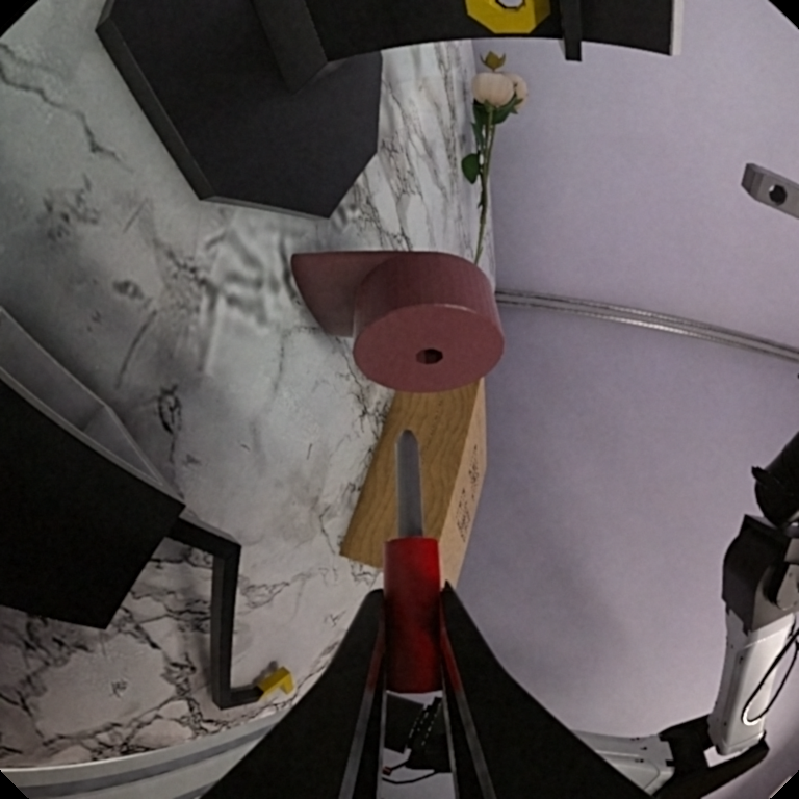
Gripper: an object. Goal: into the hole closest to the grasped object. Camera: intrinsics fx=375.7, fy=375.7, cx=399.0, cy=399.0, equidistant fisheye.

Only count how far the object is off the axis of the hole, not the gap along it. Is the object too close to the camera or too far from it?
Too far
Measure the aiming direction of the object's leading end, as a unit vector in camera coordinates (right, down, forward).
[-0.03, -0.83, 0.56]
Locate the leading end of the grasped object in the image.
[406, 430]
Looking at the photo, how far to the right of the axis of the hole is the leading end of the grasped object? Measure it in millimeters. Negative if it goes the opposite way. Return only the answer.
-8.8
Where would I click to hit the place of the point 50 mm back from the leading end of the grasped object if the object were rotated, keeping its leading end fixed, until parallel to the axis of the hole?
[412, 590]
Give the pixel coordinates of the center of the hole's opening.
[429, 356]
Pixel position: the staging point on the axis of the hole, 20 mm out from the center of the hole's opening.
[433, 407]
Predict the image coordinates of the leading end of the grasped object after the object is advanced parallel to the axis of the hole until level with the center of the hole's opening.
[404, 361]
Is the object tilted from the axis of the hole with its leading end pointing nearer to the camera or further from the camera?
Further
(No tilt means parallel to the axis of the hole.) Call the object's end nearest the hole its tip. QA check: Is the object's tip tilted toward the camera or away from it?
The tip is tilted 6° away from the camera.
